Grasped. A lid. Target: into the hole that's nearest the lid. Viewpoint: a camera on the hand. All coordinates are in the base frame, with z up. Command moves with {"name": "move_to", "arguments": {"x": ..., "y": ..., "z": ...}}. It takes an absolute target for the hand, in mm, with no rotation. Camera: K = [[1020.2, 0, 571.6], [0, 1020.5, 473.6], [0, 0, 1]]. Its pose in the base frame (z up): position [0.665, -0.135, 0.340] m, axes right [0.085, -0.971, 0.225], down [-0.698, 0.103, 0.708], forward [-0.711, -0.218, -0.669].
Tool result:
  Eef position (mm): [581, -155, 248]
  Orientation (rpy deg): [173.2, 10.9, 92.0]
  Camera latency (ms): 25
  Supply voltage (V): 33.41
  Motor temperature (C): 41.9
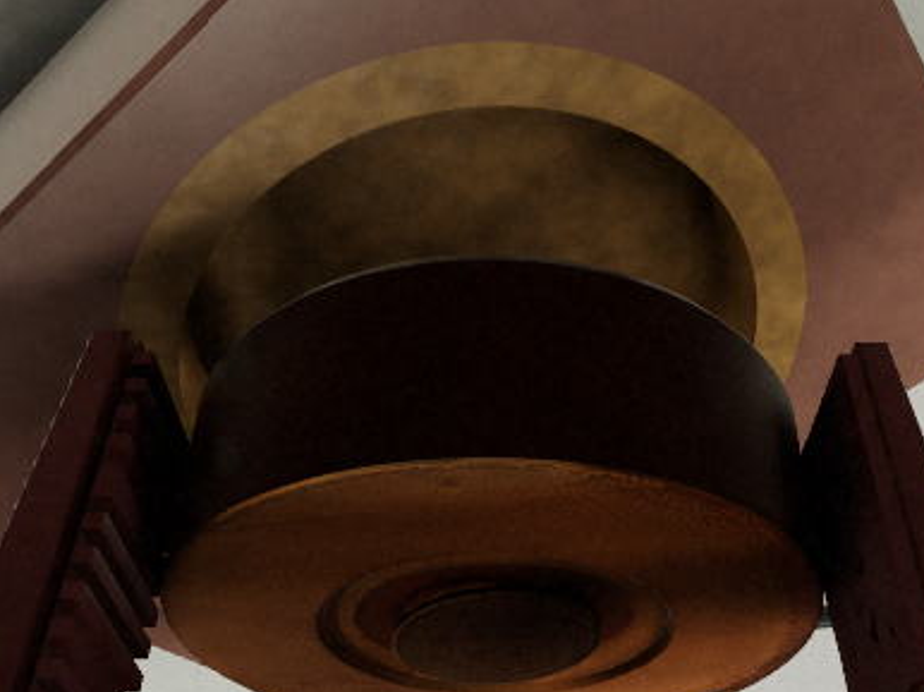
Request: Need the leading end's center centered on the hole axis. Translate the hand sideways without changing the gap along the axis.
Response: {"name": "move_to", "arguments": {"x": 581, "y": -155, "z": 248}}
